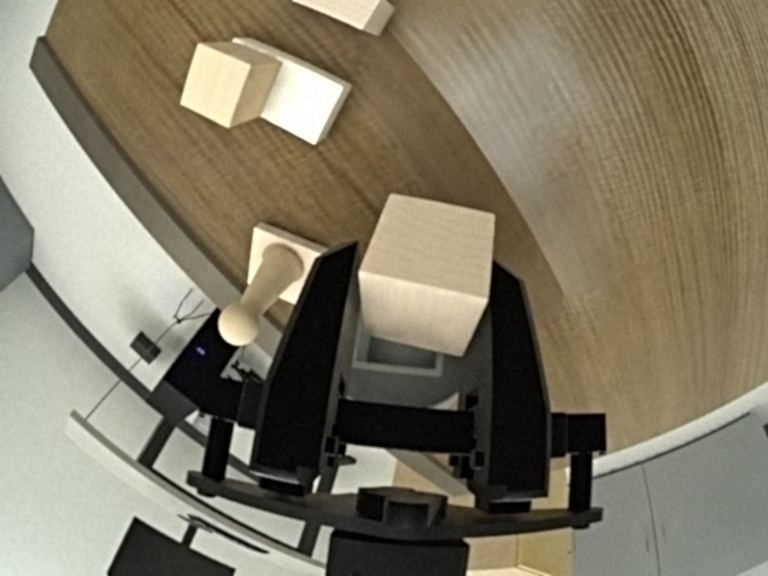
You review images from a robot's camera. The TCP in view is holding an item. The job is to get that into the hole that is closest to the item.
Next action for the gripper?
Swing the item's back end 10 degrees left and 8 degrees to the near side, pivoting on its leading end. Roll it 6 degrees counterclockwise, as seen from its back end. Shift the item 9.0 mm left and 5.4 mm to the far side. Then slide it straight in.
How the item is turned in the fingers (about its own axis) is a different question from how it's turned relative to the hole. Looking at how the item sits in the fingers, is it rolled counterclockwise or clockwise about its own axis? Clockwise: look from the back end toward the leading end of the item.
Clockwise
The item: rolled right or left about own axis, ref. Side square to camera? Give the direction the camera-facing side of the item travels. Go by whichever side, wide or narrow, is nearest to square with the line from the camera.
Left
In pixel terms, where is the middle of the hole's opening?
[400, 327]
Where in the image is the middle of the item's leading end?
[422, 305]
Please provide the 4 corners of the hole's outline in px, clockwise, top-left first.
[368, 289], [442, 294], [435, 369], [355, 361]
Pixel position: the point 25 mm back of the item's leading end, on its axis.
[432, 247]
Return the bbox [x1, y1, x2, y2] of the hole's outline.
[355, 289, 442, 369]
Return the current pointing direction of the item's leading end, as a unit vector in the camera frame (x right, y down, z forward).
[0.00, 0.58, 0.81]
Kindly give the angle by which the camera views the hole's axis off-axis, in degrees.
20 degrees
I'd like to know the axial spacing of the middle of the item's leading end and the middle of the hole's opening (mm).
29.1 mm
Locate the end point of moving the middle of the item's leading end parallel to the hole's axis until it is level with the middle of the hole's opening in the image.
[426, 335]
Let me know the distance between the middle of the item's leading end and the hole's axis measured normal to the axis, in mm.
10.5 mm
